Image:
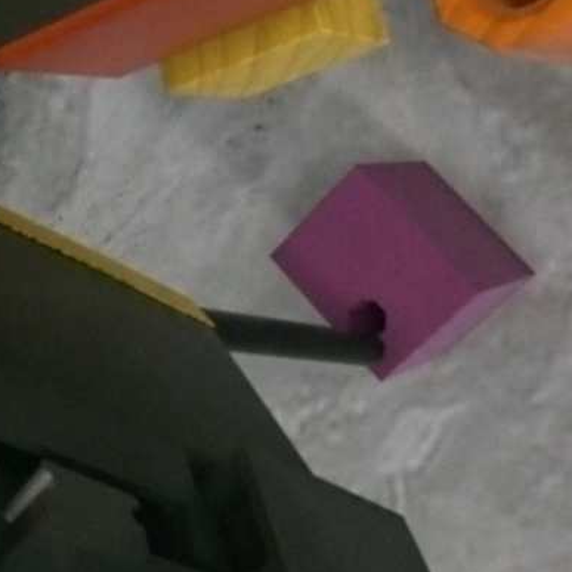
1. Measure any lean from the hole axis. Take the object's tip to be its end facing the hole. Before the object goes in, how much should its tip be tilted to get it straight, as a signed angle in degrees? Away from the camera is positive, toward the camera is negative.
+4°
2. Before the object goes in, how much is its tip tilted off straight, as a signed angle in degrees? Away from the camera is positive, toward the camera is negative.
-4°
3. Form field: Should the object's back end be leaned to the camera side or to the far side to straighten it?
The back end should be leaned 4° to the camera side.
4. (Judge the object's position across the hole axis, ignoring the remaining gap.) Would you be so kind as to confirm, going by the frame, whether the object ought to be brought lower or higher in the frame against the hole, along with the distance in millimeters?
Higher, 7.2 mm
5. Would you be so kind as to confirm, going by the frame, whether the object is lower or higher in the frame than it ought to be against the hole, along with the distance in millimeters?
Lower, 7.2 mm
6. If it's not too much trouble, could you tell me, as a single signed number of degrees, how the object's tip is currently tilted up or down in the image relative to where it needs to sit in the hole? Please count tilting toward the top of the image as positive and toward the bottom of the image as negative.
-14°
